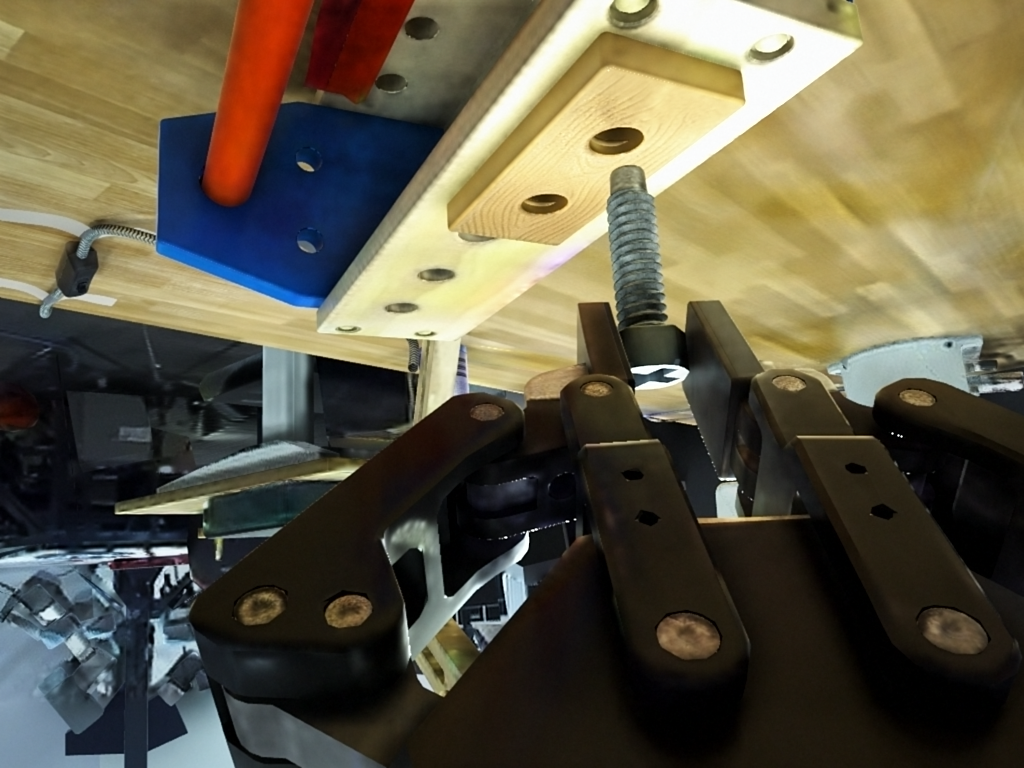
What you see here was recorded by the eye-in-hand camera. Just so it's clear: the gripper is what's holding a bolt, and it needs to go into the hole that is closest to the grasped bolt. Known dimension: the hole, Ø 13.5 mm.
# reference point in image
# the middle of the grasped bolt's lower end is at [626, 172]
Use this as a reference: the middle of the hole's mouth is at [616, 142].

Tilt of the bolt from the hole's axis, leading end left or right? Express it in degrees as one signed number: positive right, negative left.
0
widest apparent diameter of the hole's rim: 56 px
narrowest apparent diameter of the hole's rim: 27 px
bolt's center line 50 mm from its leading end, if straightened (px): [650, 377]
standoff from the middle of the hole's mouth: 11.4 mm
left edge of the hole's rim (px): [589, 146]
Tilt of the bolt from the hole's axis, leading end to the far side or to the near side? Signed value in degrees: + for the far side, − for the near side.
+3
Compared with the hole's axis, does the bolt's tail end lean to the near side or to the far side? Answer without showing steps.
near side
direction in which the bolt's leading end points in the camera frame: [-0.05, -0.96, 0.27]
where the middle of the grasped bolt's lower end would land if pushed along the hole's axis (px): [621, 129]
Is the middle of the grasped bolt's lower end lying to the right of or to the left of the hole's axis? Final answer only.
right
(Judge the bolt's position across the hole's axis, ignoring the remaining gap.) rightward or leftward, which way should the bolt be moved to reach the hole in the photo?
leftward
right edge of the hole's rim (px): [644, 137]
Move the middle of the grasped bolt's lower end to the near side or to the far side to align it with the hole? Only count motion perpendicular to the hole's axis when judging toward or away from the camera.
far side
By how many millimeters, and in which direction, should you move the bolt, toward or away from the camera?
5.5 mm away from the camera
